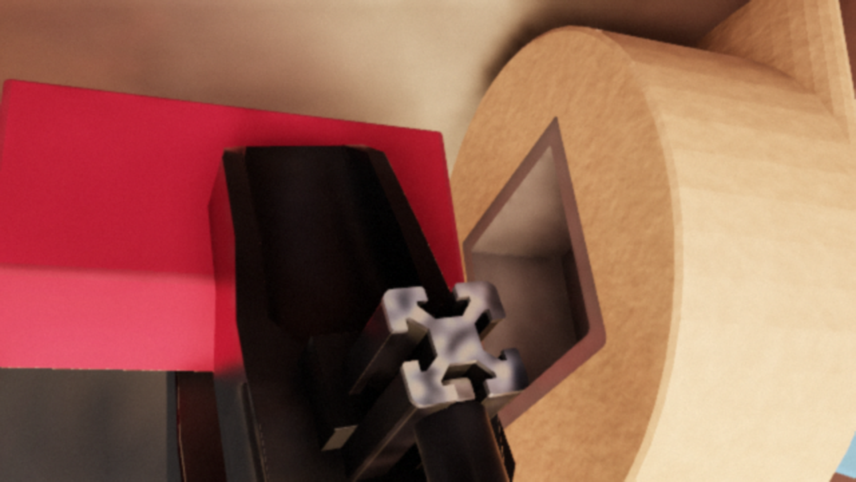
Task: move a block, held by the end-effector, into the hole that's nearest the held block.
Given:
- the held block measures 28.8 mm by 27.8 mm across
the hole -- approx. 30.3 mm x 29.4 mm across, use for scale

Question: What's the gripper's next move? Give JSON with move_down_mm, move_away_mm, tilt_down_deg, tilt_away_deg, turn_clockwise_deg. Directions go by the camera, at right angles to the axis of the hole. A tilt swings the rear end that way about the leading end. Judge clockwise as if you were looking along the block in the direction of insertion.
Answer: {"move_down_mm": 2.8, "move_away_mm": -11.8, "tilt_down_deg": -1, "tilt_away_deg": 1, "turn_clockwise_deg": 0}
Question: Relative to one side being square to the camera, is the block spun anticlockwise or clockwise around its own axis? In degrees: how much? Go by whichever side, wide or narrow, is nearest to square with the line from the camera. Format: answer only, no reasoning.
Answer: 31° anticlockwise
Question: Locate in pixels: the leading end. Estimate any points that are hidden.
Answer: (423, 258)
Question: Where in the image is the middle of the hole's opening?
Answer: (521, 285)
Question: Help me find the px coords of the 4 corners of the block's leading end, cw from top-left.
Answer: (444, 130), (472, 295), (403, 377), (385, 229)
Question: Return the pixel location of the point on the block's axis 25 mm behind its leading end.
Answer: (262, 246)
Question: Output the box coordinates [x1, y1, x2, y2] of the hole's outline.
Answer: [469, 144, 590, 416]
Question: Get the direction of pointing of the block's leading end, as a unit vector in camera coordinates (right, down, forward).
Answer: [0.93, 0.07, 0.36]
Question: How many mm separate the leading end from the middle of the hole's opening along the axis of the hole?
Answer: 11.5 mm
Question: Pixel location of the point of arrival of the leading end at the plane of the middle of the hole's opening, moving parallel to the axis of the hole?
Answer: (490, 264)
